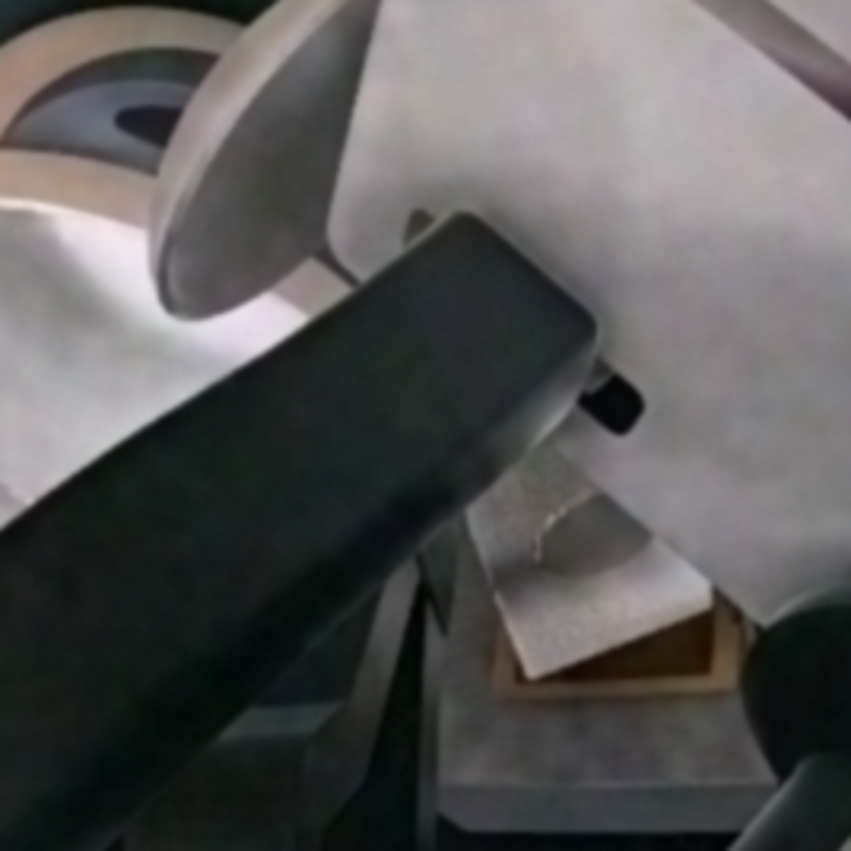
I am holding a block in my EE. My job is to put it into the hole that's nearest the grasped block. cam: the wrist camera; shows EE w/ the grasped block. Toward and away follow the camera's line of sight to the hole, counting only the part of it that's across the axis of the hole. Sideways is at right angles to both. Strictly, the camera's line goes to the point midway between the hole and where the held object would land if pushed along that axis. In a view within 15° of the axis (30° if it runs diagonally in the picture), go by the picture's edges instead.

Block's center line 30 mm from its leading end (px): (577,493)
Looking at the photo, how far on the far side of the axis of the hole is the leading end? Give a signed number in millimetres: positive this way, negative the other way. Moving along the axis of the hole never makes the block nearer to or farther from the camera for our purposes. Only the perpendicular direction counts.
-0.1
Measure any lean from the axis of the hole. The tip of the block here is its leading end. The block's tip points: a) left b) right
a
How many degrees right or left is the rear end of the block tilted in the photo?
12° right.
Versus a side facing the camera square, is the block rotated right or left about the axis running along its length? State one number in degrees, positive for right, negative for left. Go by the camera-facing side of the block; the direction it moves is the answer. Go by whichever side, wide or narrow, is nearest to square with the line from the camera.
+10
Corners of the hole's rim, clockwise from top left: (529,567), (718,551), (711,675), (513,684)
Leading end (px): (600,596)
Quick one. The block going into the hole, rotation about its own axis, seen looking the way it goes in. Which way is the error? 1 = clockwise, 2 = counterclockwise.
2
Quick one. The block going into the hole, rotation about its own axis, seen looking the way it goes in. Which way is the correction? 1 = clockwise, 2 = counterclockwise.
1
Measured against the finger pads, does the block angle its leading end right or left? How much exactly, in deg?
Right, 1°
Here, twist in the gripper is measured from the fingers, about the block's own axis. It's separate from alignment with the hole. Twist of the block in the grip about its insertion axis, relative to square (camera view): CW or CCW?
CCW
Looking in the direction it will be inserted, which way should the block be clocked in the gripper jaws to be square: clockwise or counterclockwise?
Clockwise
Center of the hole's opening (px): (615,618)
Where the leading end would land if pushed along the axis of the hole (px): (616,618)
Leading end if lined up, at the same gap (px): (599,596)
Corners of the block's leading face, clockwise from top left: (490,584), (666,516), (715,608), (529,682)
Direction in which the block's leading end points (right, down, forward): [0.12, 0.62, 0.78]
